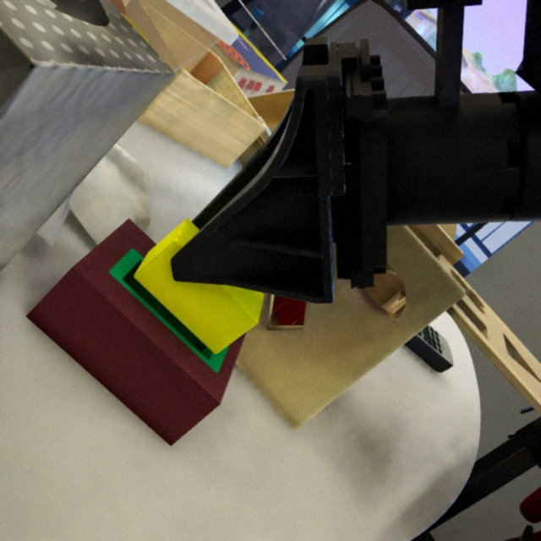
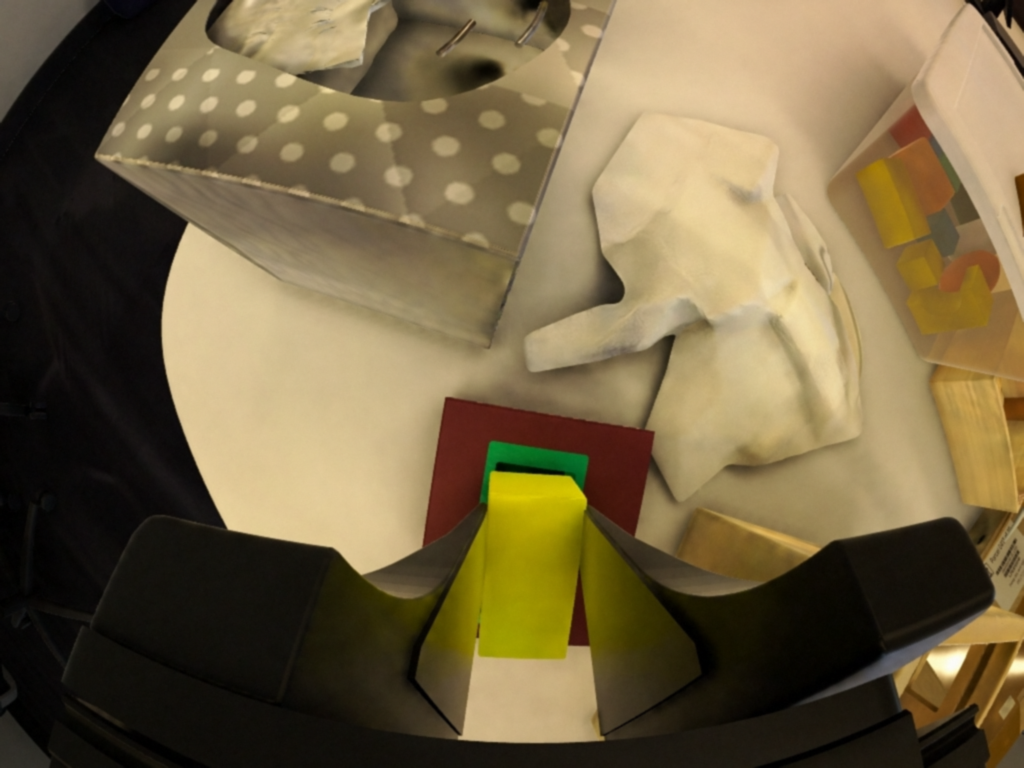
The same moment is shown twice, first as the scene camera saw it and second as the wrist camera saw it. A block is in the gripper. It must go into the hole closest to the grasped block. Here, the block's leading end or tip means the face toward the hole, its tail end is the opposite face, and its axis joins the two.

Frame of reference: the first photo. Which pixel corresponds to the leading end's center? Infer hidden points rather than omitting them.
[181, 303]

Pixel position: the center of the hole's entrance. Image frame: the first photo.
[173, 308]

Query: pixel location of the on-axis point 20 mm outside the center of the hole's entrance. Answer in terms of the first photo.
[199, 284]

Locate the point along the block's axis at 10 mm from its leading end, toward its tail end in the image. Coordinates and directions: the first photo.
[194, 292]

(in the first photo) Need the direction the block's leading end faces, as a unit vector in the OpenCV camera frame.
[-0.73, 0.57, 0.36]

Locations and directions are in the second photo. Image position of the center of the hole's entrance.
[523, 543]

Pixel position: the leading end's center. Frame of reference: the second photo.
[524, 548]

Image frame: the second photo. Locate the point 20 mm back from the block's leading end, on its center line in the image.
[528, 570]

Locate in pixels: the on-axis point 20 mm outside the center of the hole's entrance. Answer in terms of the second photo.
[530, 561]

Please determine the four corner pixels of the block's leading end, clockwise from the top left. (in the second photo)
[490, 470], [571, 475], [555, 616], [480, 613]

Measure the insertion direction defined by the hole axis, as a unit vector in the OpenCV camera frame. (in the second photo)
[-0.09, 0.03, 1.00]

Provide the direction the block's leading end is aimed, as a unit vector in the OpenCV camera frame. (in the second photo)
[-0.03, -0.02, 1.00]

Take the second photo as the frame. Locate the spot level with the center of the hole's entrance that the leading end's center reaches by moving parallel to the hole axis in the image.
[522, 544]

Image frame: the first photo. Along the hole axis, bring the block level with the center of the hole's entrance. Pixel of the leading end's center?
[174, 309]

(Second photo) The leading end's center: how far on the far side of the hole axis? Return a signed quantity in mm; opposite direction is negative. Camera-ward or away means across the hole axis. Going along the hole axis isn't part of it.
+0.4

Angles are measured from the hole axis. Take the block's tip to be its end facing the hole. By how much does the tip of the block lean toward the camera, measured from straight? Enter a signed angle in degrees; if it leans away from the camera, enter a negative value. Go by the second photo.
2°

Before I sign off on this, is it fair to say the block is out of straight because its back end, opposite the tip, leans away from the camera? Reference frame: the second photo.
Yes

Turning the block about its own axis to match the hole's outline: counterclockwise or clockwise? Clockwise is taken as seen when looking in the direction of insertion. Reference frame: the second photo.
clockwise

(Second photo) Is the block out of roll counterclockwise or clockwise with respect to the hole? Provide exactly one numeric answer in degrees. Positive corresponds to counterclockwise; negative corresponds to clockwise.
+5

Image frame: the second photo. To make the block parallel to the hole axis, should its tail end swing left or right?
right

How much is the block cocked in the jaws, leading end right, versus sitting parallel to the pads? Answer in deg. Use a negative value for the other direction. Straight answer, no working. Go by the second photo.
-2

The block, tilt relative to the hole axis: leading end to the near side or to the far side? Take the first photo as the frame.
far side

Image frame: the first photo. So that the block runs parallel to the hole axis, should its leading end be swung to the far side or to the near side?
near side
